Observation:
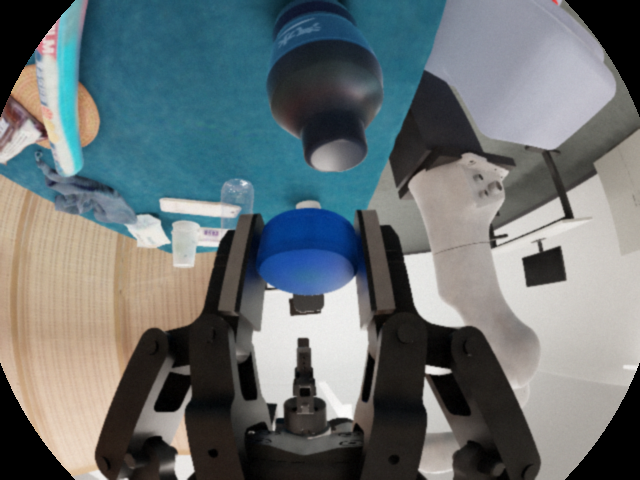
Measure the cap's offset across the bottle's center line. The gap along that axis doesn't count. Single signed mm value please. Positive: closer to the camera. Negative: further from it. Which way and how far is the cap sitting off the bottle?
2.3
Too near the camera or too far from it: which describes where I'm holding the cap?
Too near the camera.
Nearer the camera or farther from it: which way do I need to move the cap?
Farther from it.
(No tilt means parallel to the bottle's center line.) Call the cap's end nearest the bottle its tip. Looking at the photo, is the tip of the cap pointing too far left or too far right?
It's pointing too far right.
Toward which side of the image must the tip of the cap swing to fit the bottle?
Left
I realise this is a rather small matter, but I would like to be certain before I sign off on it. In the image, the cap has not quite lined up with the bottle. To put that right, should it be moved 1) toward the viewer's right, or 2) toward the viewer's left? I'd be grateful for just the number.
1
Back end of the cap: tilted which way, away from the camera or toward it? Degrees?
Toward the camera, 25°
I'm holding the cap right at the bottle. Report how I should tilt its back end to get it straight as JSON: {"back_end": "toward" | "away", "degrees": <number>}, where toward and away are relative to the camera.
{"back_end": "away", "degrees": 25}
